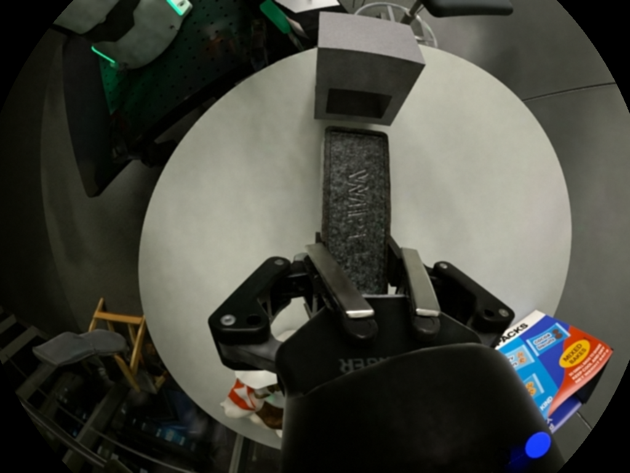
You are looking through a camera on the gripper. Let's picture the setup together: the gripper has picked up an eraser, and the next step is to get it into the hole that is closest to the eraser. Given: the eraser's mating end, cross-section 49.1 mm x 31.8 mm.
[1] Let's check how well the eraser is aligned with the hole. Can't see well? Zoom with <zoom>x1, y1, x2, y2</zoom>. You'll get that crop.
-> <zoom>260, 50, 540, 330</zoom>
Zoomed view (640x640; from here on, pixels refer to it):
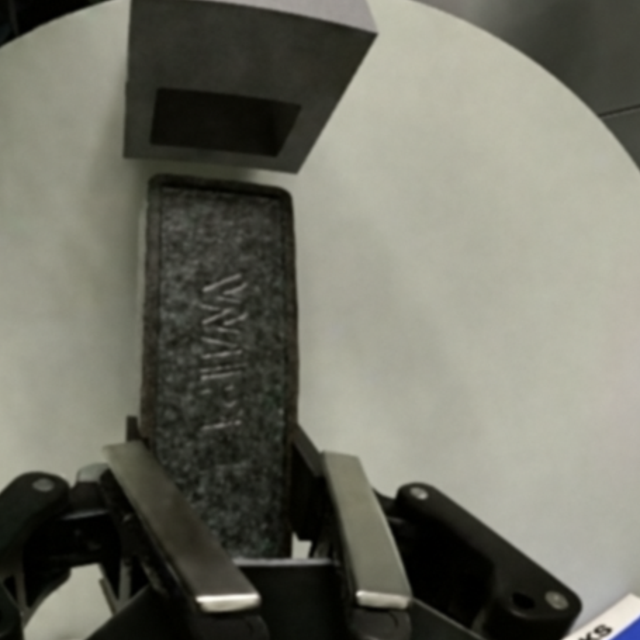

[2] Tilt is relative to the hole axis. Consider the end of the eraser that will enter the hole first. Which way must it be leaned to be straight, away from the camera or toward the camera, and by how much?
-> Away from the camera, 5°

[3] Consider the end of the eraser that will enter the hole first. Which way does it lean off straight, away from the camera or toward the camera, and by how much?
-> Toward the camera, 5°

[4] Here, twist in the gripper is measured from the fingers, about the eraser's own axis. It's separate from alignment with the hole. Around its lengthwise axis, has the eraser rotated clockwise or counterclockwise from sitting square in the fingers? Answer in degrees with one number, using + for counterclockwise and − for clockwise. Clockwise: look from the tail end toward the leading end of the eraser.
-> -2

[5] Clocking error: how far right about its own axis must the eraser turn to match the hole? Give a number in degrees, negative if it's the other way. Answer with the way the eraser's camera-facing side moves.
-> -1

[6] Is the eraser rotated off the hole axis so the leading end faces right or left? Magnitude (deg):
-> 1° right

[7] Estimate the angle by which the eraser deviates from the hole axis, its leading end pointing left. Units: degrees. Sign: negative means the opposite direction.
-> -1

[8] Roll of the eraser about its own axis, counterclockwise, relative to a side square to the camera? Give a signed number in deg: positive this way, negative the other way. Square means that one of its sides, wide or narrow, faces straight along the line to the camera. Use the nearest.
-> -13

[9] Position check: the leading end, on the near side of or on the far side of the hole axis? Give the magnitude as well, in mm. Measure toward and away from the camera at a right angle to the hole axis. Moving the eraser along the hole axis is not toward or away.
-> 8.2 mm to the far side

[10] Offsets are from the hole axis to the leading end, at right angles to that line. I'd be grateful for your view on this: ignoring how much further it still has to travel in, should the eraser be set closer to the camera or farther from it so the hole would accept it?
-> closer

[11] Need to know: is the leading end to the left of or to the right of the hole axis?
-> Left
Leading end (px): [212, 197]
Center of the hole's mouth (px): [222, 123]
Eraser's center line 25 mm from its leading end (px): [213, 262]
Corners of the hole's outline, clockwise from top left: [156, 87], [303, 105], [277, 157], [149, 144]
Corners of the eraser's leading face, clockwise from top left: [152, 170], [288, 185], [261, 221], [143, 210]
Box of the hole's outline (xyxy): [149, 87, 303, 157]
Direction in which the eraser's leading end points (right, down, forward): [0.03, -1.00, 0.04]

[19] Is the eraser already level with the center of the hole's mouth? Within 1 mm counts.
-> No
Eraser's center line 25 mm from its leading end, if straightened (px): [214, 260]
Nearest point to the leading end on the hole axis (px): [227, 184]
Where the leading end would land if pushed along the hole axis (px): [209, 138]
